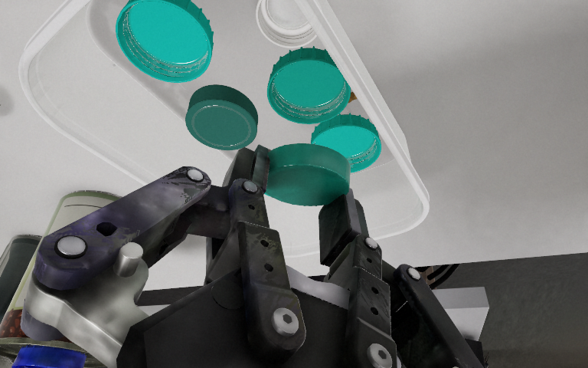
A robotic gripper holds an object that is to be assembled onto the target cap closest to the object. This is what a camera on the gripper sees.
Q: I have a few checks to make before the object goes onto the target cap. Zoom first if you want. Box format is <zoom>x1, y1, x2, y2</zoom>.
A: <zoom>210, 40, 430, 260</zoom>
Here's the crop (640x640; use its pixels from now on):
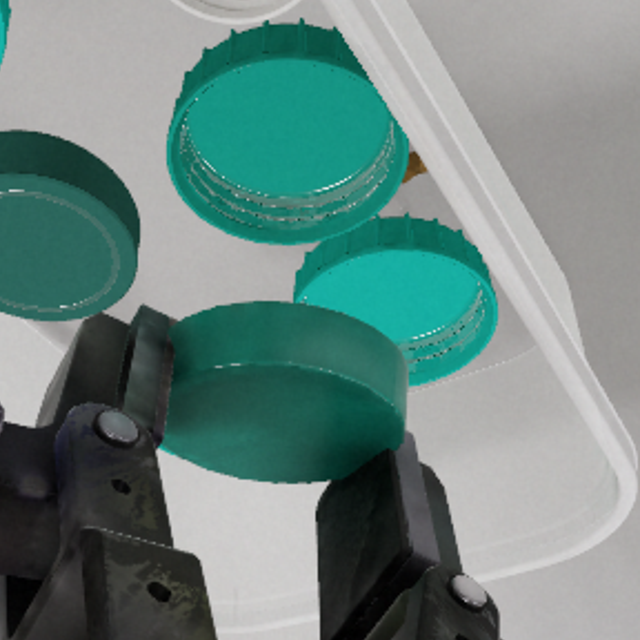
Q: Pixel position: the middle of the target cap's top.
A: (287, 161)
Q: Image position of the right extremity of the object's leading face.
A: (409, 381)
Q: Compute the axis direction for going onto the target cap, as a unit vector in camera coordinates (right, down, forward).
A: [0.04, -0.81, 0.58]
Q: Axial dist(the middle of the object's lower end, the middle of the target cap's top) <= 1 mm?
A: No
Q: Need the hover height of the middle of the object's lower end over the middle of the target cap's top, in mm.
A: 34.5
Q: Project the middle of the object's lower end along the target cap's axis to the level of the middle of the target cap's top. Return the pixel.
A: (282, 220)
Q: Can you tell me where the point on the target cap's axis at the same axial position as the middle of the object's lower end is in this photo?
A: (283, 317)
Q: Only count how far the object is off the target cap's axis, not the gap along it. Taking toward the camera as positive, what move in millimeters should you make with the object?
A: 13.6 mm
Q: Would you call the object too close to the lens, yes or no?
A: No
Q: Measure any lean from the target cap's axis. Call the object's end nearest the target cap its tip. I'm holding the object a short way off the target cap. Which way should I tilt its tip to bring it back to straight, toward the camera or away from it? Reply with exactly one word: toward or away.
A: away
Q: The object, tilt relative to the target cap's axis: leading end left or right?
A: Right
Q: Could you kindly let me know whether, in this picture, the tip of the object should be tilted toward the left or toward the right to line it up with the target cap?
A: The tip should be tilted toward the left.
